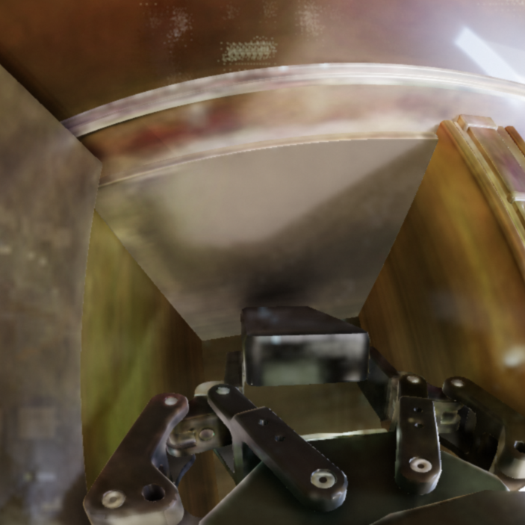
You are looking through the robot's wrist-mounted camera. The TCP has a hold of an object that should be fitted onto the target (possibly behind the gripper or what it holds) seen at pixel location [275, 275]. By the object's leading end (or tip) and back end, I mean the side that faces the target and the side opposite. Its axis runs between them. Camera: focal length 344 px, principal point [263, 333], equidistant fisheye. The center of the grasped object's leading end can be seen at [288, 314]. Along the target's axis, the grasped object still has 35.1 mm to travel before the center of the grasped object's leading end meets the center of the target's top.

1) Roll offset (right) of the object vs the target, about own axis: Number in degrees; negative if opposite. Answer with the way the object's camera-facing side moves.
7
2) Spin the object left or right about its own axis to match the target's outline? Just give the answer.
Left
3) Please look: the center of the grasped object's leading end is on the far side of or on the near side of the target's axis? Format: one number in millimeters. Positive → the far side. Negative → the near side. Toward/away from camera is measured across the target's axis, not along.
-14
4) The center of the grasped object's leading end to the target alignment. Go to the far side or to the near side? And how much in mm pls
14 mm to the far side
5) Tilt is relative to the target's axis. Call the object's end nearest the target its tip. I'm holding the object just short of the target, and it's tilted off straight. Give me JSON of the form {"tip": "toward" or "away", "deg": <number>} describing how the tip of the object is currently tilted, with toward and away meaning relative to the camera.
{"tip": "toward", "deg": 27}
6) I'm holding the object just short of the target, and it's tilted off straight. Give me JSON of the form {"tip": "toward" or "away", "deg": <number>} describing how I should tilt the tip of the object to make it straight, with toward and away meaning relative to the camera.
{"tip": "away", "deg": 27}
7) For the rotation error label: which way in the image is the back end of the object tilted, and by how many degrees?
Left, 9°
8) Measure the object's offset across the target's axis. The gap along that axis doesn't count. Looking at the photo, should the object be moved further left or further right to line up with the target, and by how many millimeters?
Further left, 4 mm
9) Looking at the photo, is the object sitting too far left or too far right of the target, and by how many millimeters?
Too far right, 4 mm
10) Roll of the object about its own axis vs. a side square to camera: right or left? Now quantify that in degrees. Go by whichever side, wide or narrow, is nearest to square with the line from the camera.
9° right
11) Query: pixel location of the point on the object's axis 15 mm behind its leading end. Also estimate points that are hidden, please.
[288, 338]
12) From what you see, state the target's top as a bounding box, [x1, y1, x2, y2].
[79, 138, 440, 341]
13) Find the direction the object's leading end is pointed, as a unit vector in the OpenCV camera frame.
[-0.01, -0.99, -0.16]
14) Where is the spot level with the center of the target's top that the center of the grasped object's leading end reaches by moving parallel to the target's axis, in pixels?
[279, 265]
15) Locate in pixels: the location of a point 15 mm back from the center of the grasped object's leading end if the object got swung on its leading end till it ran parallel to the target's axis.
[292, 338]
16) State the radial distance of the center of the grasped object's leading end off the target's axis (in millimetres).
14
